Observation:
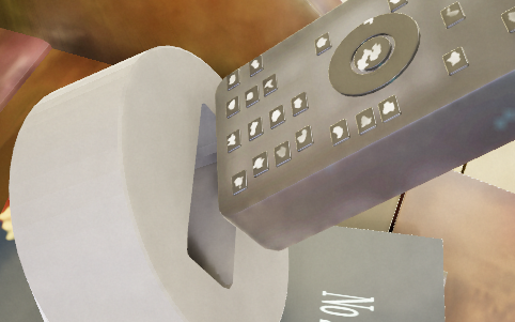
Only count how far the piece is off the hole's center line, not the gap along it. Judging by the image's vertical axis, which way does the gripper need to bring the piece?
Down
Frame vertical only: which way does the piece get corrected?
Toward the bottom
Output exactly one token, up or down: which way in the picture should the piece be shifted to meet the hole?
down
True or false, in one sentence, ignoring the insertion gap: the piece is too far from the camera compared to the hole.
False, it is not too far from the camera.
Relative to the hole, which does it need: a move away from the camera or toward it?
away
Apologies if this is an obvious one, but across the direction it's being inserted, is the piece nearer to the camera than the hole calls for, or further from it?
nearer
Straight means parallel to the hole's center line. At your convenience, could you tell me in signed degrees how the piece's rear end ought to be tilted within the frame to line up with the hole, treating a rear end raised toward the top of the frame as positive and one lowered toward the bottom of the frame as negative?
-10°
